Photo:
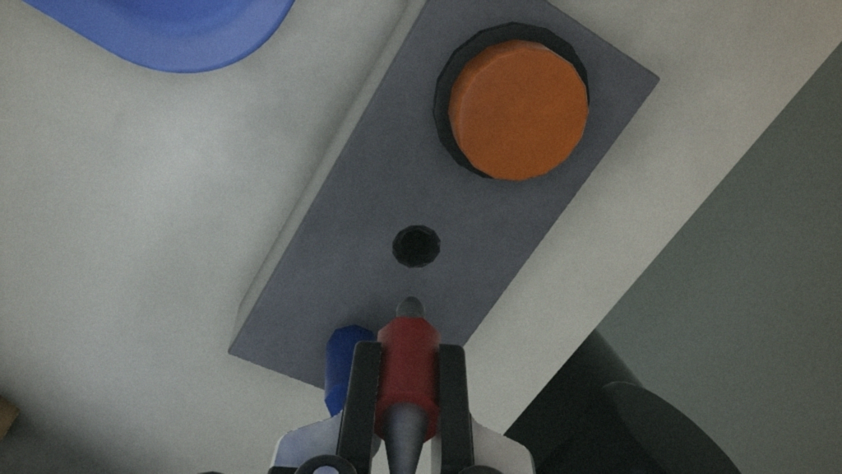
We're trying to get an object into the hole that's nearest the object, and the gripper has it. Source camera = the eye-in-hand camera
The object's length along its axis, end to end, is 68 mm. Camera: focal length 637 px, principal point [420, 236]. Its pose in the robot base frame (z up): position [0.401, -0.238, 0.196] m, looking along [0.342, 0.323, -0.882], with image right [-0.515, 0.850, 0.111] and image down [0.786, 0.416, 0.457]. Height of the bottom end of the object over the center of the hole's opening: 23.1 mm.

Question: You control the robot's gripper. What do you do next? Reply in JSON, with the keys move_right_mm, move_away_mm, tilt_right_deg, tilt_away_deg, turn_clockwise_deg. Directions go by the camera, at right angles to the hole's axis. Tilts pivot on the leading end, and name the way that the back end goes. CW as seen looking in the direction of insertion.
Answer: {"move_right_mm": 4.8, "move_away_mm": -4.9, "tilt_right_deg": 7, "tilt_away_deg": 1, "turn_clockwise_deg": 0}
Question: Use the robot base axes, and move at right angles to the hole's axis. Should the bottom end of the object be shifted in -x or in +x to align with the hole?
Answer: -x
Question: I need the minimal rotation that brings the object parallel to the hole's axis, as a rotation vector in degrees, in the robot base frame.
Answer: [-6, -4, 0]
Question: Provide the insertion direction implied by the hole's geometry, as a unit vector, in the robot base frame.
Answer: [0.00, 0.00, -1.00]
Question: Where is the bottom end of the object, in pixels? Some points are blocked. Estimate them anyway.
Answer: [411, 303]
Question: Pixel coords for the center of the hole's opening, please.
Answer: [416, 246]
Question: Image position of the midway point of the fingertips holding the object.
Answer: [407, 370]
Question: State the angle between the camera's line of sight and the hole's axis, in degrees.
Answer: 29 degrees
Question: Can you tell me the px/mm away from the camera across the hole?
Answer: 2.8
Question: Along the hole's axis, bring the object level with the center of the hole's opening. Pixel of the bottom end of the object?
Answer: [404, 263]
